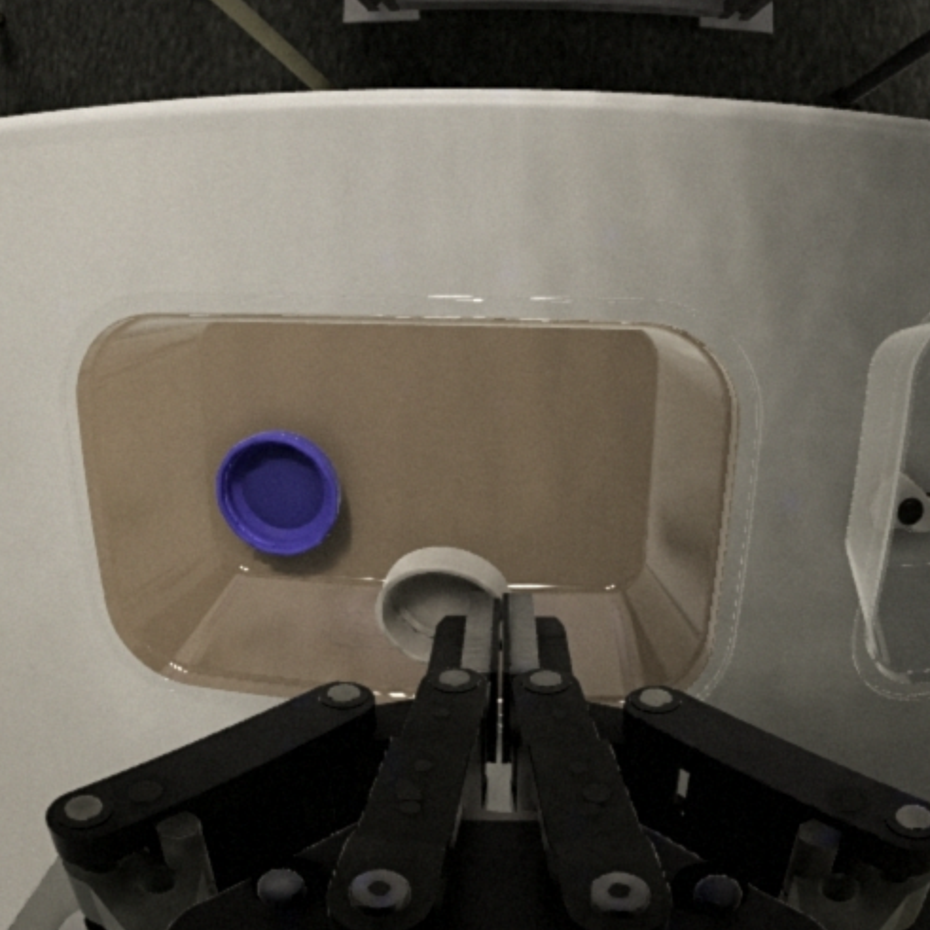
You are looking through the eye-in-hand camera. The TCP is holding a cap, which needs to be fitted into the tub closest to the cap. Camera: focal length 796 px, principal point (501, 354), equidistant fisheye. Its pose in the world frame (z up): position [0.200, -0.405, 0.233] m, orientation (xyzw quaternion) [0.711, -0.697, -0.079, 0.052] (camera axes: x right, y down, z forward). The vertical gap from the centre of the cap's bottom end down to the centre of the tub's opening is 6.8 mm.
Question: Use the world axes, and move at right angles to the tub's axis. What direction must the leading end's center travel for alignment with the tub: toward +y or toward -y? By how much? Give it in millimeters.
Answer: 15.6 mm +y

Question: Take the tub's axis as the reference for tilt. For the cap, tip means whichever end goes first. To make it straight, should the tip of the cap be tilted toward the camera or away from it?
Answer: The tip should be tilted 11.8° away from the camera.

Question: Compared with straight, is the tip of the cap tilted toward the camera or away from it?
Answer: The tip is tilted 11.8° toward the camera.

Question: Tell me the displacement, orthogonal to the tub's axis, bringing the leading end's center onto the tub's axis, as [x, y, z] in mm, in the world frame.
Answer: [12.7, 15.6, 0.0]

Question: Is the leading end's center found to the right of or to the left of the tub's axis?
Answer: right

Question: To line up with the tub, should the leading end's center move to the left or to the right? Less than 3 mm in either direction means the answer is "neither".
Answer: left

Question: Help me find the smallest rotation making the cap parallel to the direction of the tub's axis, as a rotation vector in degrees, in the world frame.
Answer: [4, 11, 0]

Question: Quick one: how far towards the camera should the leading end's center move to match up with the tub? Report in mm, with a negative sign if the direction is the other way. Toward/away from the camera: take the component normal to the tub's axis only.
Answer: 7.6

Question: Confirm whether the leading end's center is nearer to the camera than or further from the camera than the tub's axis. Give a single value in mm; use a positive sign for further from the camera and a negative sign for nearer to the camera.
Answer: 7.6

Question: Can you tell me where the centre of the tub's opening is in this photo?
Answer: (385, 534)

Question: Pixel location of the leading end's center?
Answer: (448, 597)

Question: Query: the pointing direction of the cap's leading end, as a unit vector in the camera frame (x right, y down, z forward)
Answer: [0.10, -0.37, 0.92]

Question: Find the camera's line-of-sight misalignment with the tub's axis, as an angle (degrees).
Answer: 25.8

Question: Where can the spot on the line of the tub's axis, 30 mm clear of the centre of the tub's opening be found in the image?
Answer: (360, 592)

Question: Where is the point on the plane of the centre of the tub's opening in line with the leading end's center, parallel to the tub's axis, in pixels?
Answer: (451, 584)

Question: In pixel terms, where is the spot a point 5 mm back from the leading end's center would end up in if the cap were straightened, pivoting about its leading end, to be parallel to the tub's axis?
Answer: (446, 608)

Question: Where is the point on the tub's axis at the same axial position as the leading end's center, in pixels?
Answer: (380, 545)
